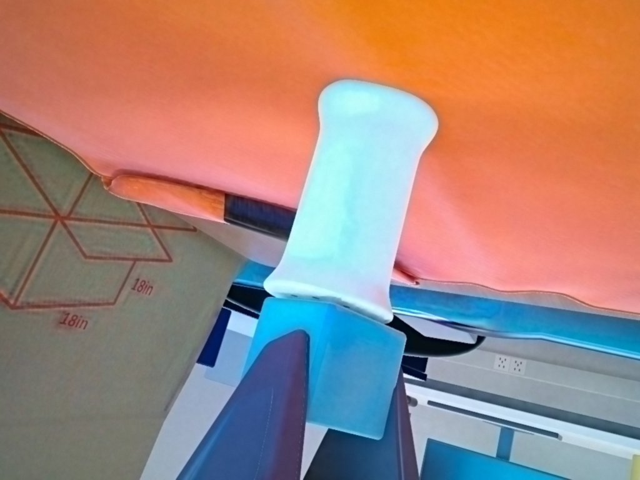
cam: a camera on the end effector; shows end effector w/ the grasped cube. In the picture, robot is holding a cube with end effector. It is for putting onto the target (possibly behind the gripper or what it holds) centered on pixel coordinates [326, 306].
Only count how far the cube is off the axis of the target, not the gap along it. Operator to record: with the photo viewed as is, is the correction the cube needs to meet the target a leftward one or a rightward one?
Leftward
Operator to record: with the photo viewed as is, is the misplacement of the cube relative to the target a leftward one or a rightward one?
Rightward
